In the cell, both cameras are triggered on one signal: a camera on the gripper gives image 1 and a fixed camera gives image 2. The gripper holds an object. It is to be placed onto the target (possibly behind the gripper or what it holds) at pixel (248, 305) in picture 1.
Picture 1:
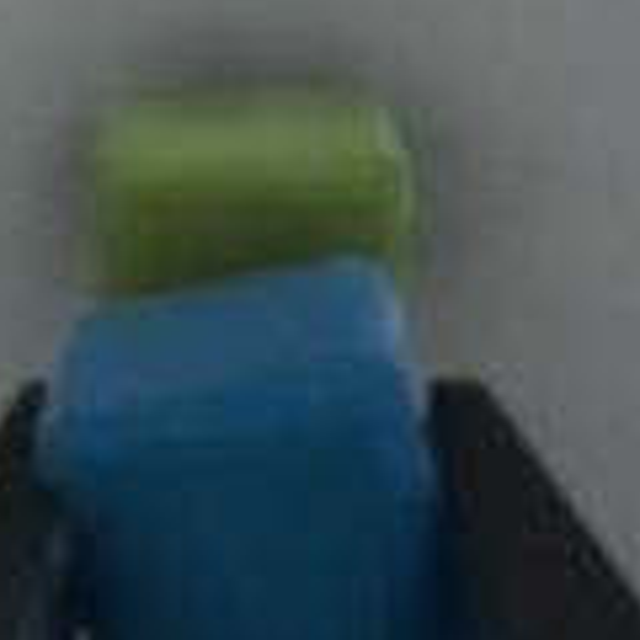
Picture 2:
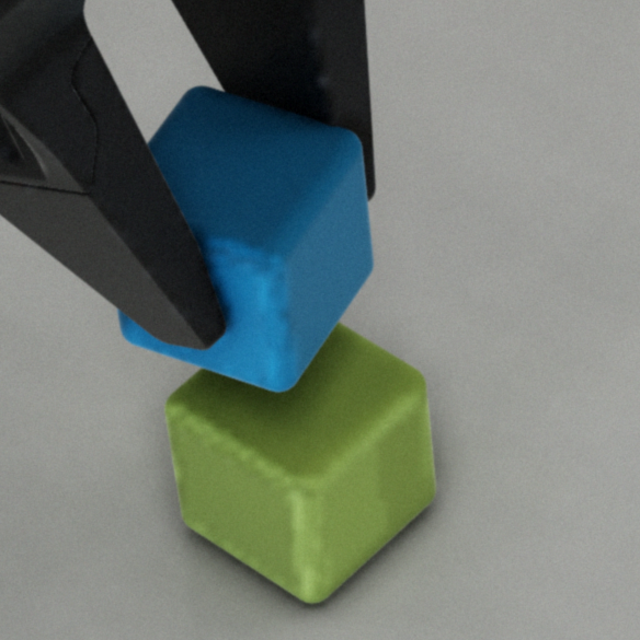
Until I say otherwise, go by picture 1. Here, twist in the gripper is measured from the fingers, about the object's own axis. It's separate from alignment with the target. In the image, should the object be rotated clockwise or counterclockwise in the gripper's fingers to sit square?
clockwise
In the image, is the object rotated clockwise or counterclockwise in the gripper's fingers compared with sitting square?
counterclockwise
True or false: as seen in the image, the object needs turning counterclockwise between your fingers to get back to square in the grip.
False
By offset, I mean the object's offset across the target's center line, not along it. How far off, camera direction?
6.4 mm too far from the camera.
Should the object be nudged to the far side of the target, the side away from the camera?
No
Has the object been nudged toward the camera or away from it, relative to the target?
Away from it
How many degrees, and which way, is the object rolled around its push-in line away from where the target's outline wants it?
14° counterclockwise.
